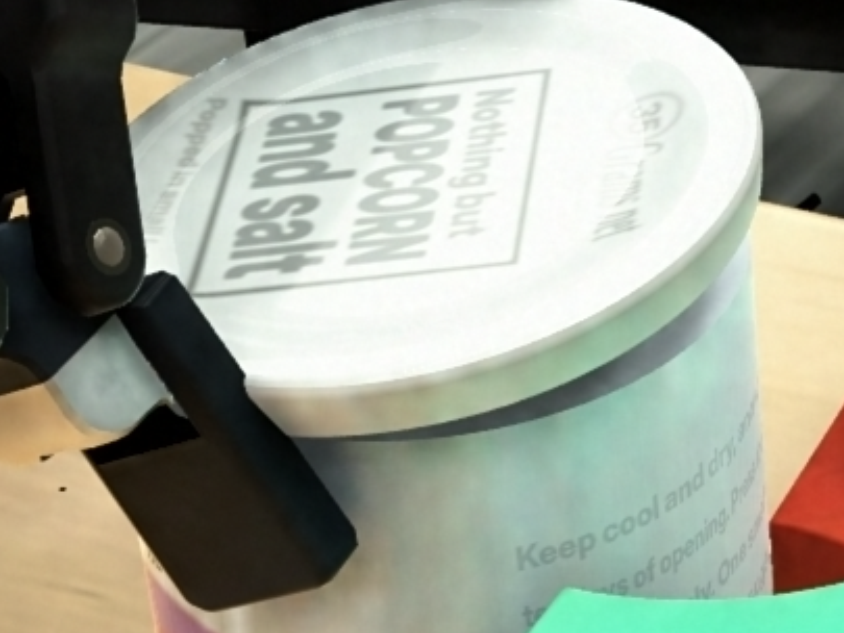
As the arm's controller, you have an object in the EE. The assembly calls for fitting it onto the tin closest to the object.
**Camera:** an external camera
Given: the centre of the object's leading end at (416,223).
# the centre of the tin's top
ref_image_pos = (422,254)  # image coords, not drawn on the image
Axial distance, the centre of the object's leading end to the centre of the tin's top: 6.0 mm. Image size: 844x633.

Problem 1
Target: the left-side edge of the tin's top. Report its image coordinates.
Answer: (94,293)

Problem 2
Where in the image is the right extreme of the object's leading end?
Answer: (760,149)

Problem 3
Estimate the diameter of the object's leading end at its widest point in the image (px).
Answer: 701 px

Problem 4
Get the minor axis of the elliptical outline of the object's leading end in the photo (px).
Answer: 371 px

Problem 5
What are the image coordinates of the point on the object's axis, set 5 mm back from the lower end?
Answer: (407,186)

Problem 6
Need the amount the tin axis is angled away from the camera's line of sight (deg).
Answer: 59.7°

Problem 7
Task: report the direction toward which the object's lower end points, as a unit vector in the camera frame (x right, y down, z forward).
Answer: [0.20, 0.82, 0.53]

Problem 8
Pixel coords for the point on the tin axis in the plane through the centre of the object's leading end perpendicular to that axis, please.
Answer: (417,209)

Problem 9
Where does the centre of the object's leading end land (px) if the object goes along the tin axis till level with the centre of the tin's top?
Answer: (421,268)

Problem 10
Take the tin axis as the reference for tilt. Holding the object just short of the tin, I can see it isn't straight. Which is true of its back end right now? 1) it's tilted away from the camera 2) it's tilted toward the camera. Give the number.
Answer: 2

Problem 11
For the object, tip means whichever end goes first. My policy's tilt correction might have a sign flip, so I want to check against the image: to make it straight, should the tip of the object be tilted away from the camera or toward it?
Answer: The tip should be tilted toward the camera.

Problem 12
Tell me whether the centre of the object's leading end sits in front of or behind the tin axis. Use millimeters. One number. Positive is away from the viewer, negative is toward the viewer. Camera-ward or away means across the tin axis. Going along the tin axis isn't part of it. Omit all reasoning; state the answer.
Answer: -3.2

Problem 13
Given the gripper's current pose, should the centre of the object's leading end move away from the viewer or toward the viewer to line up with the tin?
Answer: away

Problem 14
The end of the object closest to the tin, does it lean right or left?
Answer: It leans right.

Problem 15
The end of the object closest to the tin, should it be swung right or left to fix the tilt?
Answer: It should be swung left.

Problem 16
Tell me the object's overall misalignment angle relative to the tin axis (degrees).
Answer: 6.7°
